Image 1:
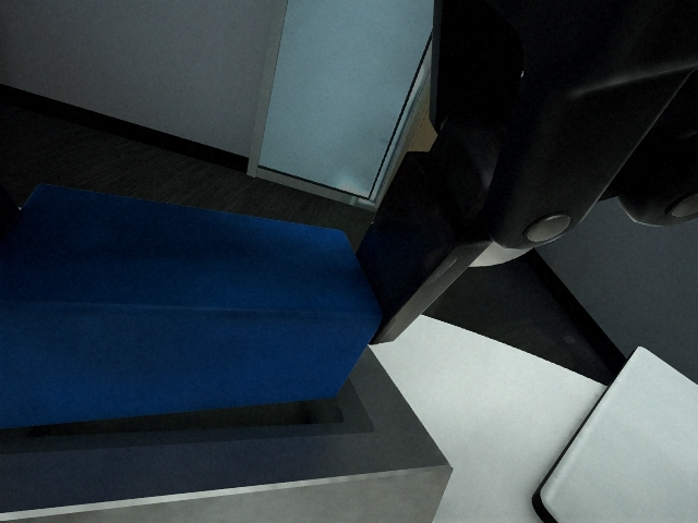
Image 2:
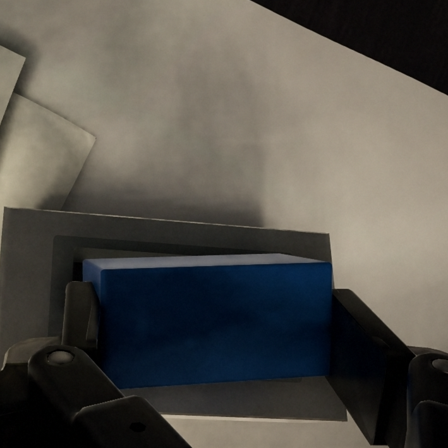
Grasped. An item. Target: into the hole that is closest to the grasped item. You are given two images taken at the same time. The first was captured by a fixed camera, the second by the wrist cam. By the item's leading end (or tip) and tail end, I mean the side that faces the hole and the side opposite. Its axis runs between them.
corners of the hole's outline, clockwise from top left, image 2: (73, 246), (274, 261), (281, 370), (68, 360)
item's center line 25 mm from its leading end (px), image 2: (215, 323)
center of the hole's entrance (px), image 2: (177, 308)
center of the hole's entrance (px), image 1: (196, 375)
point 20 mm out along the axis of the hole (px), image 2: (198, 294)
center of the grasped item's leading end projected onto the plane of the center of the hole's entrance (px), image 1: (196, 376)
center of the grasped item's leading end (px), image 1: (200, 351)
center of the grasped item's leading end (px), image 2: (184, 305)
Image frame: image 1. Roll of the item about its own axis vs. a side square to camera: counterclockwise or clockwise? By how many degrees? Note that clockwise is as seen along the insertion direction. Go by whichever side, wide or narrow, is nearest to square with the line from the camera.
counterclockwise, 10 degrees
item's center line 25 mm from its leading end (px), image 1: (219, 267)
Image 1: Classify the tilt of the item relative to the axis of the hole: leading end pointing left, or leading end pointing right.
left
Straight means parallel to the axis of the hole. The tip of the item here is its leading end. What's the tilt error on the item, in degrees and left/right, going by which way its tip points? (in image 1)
2° left
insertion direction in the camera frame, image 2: [-0.16, 0.32, 0.93]
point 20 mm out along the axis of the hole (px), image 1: (208, 295)
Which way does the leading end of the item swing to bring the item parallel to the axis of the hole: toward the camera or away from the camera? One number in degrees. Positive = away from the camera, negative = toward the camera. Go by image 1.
-21
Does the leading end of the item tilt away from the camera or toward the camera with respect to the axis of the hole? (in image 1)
away
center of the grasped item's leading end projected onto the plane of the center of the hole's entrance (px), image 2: (177, 310)
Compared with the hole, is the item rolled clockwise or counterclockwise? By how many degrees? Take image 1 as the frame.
counterclockwise, 6 degrees
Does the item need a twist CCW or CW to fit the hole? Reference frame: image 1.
It needs a 6° twist CW.
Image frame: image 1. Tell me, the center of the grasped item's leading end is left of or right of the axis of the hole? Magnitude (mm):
right, 0.1 mm
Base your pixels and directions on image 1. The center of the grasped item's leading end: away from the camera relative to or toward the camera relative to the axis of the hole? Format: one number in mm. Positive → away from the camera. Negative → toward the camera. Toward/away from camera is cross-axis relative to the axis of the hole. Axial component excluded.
-0.5
